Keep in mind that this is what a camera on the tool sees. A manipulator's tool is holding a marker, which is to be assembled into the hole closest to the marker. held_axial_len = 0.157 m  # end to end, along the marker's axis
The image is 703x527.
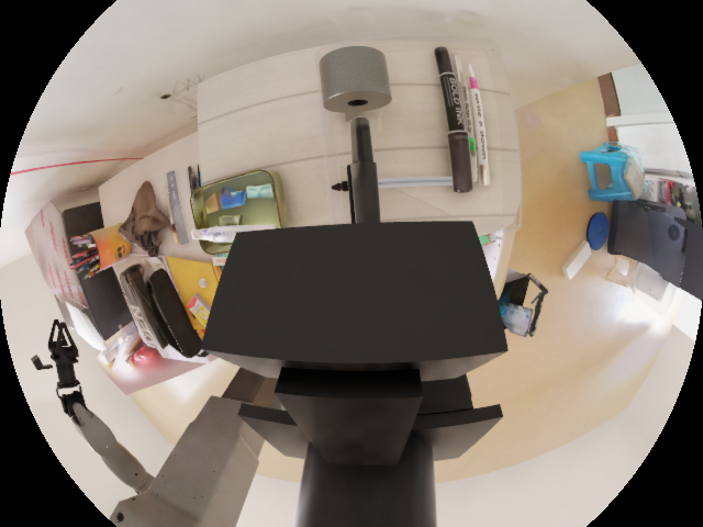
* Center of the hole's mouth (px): (357, 102)
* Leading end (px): (359, 118)
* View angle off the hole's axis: 71°
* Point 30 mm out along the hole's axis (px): (362, 142)
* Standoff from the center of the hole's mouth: 14 mm
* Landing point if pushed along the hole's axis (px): (356, 99)

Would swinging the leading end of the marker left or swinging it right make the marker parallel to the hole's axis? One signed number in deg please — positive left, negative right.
1

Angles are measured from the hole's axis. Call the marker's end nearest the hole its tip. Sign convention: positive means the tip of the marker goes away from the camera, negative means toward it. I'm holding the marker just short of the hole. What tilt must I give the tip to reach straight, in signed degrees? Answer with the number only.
-6

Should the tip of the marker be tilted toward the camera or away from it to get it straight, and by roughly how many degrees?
Toward the camera, 6°

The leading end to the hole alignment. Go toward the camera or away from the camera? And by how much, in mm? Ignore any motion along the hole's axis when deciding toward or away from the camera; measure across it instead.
Unclear from this view: somewhere between 5 mm away and 16 mm away. A closer look or another angle would help.
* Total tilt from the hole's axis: 6°
